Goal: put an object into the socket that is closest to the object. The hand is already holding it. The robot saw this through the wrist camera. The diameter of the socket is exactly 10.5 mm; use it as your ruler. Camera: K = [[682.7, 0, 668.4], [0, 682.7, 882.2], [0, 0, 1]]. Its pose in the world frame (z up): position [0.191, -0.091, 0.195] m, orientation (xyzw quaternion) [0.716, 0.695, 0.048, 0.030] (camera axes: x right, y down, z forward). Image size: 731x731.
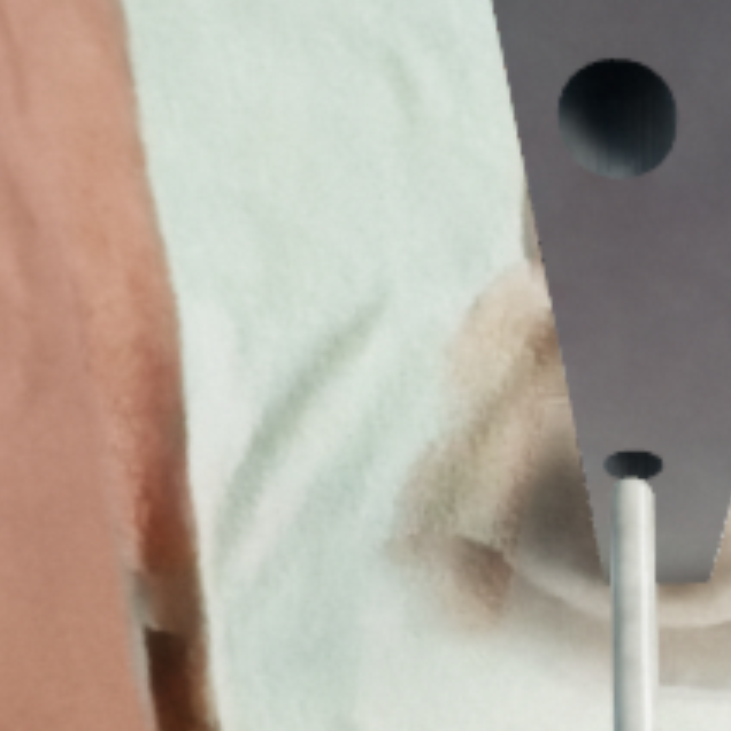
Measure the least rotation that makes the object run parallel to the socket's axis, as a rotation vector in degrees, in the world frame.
[0, 1, 1]
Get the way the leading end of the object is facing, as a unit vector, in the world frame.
[-1.00, 0.01, -0.03]
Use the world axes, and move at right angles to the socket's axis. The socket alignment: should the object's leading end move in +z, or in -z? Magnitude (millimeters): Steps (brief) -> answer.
Move right ≈ -0.1 mm, along [0.00, 1.00, -0.01]
Move away from the camera ≈ -9.2 mm, along [0.00, -0.01, -1.00]
z: -0.1 × -0.01 + -9.2 × -1.0 = 9.2 mm
Answer: 9.2 mm +z
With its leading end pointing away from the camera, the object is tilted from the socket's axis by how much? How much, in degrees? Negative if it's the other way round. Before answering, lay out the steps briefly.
Leading end at (631, 486)
20 mm back along its center line: (635, 679)
If it were straight, that would be at (637, 680)
The difference has a component of 0.9 px toward the camera
At about 1.73 px/mm, that's 0.9 / 1.73 = 0.5 mm
Its tail end leans asin(0.5 / 20) = 1° that way, so its leading end points away from the camera
Answer: 1
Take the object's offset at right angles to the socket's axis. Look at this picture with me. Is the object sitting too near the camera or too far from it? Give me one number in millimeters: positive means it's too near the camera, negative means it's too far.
-9.2 mm
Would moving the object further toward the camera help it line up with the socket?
Yes
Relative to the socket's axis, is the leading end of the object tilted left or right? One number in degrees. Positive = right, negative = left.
1
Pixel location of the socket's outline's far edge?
(619, 179)
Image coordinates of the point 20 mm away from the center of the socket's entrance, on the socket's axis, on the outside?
(625, 367)
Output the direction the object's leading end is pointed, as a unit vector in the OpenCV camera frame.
[-0.02, -1.00, -0.08]
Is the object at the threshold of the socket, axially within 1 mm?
No
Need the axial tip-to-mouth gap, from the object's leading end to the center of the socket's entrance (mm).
26.2
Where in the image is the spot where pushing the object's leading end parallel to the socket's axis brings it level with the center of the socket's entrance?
(622, 214)
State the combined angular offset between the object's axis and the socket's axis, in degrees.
2
